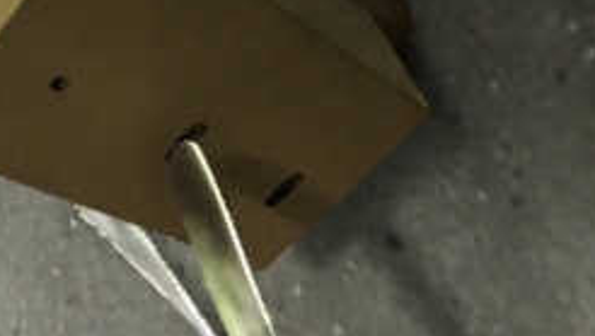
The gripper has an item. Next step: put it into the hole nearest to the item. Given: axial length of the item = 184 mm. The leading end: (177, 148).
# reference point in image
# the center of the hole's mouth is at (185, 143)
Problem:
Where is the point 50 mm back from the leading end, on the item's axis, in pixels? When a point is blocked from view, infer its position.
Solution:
(247, 310)

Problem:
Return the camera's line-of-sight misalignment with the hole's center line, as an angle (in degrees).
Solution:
47°

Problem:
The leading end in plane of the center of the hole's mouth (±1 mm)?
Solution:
no

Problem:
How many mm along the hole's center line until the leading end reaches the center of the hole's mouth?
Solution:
8 mm

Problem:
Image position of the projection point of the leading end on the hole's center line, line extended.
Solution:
(196, 168)

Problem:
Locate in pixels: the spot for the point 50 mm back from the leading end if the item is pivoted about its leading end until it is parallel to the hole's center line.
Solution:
(256, 329)

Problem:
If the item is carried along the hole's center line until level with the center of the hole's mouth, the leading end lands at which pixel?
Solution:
(166, 123)

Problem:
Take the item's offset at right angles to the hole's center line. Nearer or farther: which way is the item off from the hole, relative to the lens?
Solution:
Nearer

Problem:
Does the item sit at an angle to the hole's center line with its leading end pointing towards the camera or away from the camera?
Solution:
away
